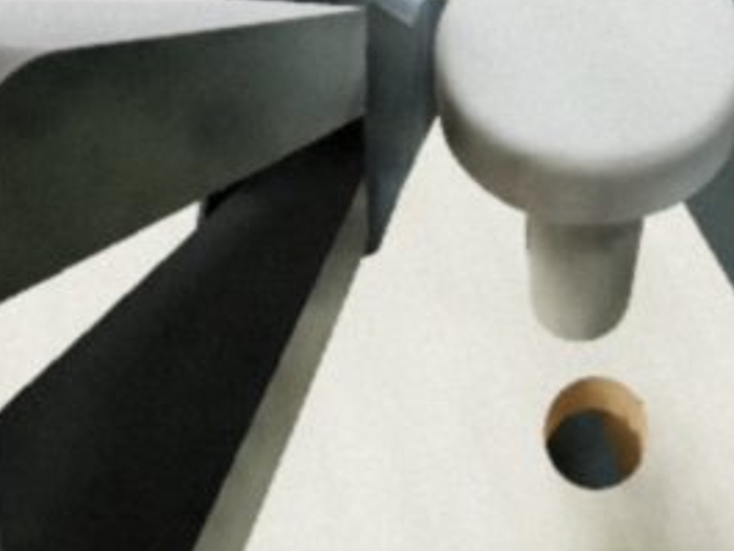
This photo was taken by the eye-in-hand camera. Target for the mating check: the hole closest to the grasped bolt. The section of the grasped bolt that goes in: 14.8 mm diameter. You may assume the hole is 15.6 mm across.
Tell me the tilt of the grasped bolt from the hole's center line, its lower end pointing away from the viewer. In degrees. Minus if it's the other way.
-1
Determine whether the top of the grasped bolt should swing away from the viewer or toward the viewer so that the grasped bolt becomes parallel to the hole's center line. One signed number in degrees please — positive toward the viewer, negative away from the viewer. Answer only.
1
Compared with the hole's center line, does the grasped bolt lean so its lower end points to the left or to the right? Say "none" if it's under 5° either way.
none
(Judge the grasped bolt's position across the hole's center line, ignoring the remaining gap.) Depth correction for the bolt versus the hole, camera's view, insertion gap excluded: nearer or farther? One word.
nearer
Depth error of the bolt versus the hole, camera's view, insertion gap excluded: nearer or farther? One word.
farther
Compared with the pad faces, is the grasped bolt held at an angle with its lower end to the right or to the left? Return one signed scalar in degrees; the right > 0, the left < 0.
2
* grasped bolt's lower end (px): (580, 292)
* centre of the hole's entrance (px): (596, 430)
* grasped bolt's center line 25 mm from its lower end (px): (586, 192)
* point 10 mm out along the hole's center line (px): (600, 402)
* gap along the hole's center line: 21.0 mm
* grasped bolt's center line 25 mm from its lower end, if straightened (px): (589, 194)
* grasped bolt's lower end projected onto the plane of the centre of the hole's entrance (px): (574, 358)
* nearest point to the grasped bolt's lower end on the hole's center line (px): (605, 368)
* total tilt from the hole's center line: 1°
